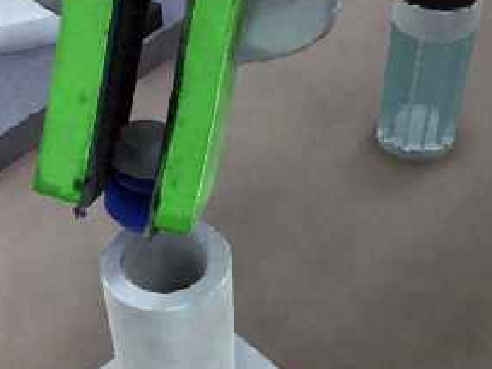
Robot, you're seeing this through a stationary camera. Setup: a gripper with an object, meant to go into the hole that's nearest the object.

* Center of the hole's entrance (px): (165, 259)
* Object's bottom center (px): (141, 215)
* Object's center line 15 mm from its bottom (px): (149, 140)
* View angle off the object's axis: 53.3 deg
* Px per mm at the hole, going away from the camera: 4.4
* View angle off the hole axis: 43.9 deg
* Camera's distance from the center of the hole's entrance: 15.0 cm
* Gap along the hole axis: 2 mm
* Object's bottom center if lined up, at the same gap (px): (164, 250)
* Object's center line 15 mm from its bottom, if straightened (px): (132, 146)

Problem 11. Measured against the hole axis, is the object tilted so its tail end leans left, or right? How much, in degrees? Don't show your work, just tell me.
Right, 10.8 deg

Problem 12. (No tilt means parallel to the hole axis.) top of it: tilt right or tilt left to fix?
left

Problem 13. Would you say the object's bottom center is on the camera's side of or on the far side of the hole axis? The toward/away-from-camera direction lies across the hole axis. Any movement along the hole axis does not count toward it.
Far side

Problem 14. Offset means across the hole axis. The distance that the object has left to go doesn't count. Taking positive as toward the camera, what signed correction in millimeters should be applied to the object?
+9 mm

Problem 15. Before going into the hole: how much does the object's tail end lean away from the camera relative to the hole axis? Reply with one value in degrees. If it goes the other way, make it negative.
5.9

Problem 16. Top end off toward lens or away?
away
